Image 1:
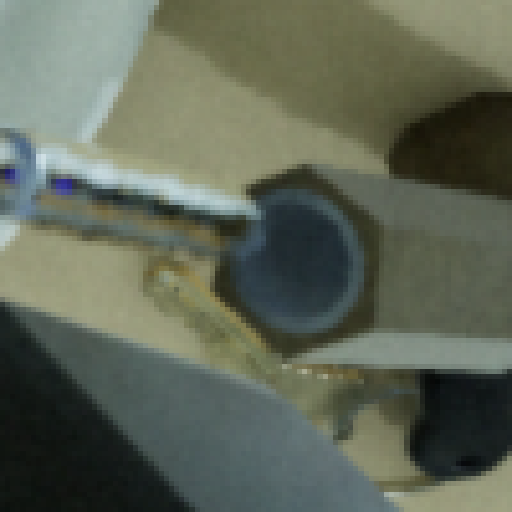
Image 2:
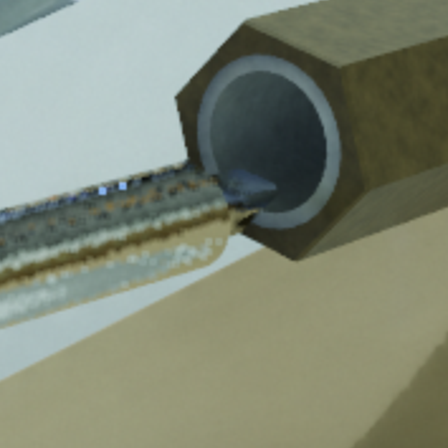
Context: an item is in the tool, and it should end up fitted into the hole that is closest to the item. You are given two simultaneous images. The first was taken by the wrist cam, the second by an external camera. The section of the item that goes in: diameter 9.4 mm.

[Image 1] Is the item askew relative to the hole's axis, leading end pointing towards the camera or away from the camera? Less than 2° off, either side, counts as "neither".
Away
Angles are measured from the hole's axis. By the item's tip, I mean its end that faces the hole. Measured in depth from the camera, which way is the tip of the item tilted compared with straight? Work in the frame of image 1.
Away from the camera
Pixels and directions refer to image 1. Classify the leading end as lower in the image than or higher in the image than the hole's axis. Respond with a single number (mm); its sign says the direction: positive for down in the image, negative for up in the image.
-2.5
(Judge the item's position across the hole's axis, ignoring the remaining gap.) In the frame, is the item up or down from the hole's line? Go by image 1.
It's up from the line in the frame.
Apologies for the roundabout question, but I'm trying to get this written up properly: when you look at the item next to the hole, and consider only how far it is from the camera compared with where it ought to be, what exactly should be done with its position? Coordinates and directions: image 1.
Move it closer to the camera
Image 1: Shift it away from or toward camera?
Toward
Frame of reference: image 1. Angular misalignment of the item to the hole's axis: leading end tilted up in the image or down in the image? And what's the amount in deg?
Down, 2°
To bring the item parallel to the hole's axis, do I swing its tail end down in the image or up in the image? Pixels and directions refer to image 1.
Down
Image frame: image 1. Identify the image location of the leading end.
(263, 233)
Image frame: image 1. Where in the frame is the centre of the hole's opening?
(294, 260)
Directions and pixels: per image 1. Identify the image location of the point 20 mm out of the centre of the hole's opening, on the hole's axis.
(204, 249)
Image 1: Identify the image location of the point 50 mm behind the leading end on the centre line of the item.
(40, 181)
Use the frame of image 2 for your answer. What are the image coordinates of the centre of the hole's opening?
(267, 142)
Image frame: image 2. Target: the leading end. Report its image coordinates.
(275, 190)
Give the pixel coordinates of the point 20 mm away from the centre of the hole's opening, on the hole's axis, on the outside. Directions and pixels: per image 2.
(125, 185)
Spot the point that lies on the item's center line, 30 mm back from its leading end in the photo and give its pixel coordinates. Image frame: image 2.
(39, 257)
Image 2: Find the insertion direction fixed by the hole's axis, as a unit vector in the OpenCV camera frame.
[0.67, -0.20, 0.72]
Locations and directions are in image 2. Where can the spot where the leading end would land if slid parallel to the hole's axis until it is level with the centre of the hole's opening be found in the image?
(277, 190)
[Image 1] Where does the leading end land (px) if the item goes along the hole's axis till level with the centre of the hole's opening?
(264, 234)
